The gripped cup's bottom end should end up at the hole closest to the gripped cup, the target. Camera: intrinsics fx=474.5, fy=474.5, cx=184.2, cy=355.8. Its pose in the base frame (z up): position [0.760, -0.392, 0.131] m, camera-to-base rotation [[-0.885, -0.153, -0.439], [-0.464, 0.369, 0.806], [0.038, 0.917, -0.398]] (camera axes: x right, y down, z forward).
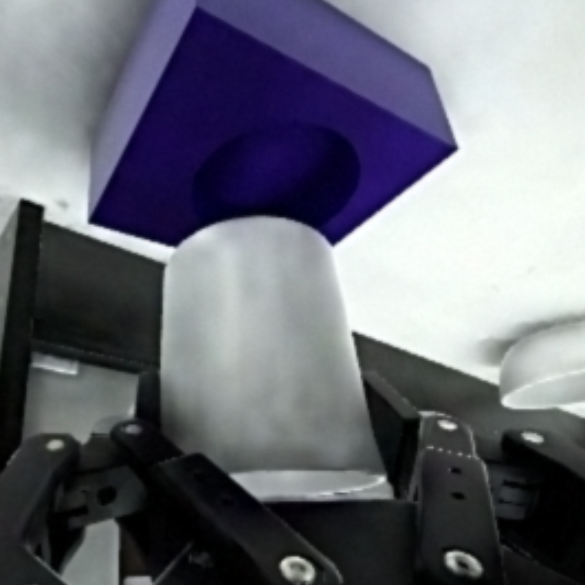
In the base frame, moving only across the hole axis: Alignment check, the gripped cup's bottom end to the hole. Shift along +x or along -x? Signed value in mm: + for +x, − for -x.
-8.6
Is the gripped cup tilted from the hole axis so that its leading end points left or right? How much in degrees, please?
1° right
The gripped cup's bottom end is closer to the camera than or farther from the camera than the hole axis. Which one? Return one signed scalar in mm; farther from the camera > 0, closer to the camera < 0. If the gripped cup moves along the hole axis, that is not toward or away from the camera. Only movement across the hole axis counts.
2.2
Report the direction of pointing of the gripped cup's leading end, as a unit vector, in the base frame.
[-0.01, -0.02, -1.00]
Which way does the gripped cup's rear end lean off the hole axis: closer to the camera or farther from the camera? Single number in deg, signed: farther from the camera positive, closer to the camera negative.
1
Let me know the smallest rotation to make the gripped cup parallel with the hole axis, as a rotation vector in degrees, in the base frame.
[1, 0, 0]
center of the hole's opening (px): (273, 192)
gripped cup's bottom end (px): (247, 264)
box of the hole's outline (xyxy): [190, 122, 360, 243]
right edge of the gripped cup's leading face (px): (328, 253)
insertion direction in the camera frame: [-0.04, -0.92, 0.40]
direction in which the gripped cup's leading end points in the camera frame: [-0.02, -0.92, 0.38]
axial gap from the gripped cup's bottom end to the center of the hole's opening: 30.0 mm
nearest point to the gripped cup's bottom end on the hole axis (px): (282, 255)
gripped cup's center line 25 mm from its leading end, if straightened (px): (253, 323)
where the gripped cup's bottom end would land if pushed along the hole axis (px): (240, 202)
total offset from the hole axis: 13.4 mm
